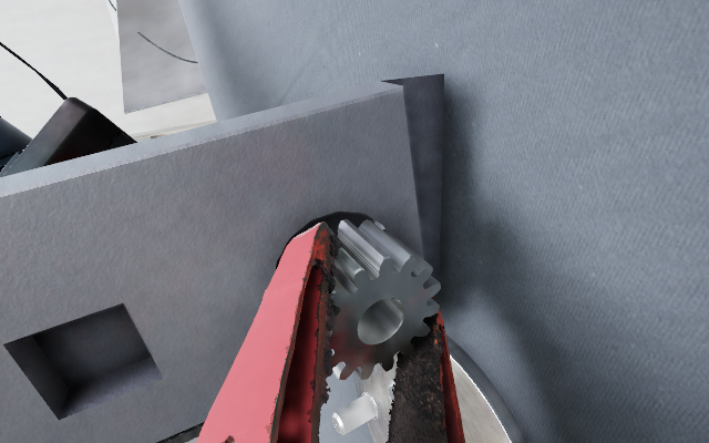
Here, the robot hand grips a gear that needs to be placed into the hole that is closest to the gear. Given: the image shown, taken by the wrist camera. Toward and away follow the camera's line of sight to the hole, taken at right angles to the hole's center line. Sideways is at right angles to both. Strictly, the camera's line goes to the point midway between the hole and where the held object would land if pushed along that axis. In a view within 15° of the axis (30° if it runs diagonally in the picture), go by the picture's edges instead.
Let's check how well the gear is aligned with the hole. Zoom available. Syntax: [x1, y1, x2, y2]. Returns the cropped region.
[150, 170, 410, 430]
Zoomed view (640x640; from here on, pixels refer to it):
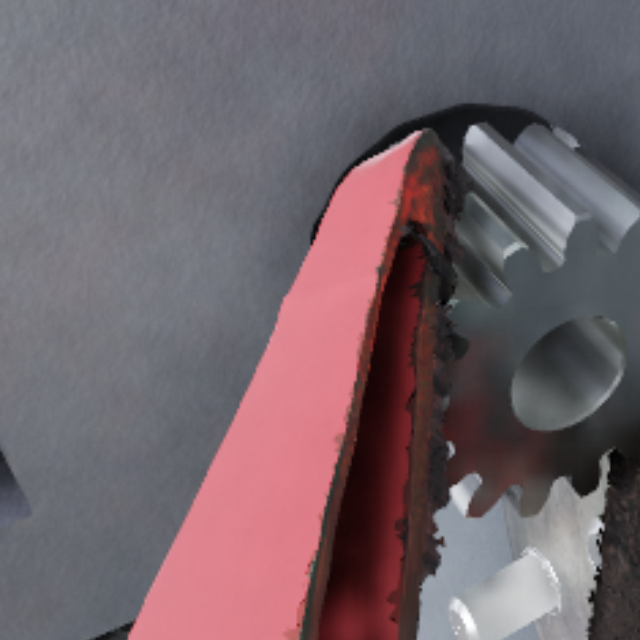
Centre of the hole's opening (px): [463, 249]
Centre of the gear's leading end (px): [473, 264]
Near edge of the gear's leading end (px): [400, 157]
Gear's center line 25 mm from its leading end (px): [569, 373]
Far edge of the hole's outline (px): [532, 347]
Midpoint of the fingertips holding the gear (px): [524, 263]
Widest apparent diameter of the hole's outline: 314 px
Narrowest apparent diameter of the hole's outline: 256 px
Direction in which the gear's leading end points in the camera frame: [-0.46, -0.40, 0.79]
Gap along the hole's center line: 4.0 mm
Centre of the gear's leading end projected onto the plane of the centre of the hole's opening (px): [464, 250]
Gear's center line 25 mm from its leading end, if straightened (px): [548, 369]

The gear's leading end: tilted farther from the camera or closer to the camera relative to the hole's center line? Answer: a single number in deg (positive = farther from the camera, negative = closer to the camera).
-6

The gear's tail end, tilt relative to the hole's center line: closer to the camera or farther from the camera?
Farther

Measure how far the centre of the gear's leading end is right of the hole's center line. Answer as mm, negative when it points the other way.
0.1

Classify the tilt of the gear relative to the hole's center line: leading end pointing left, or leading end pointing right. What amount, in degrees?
Left, 4°
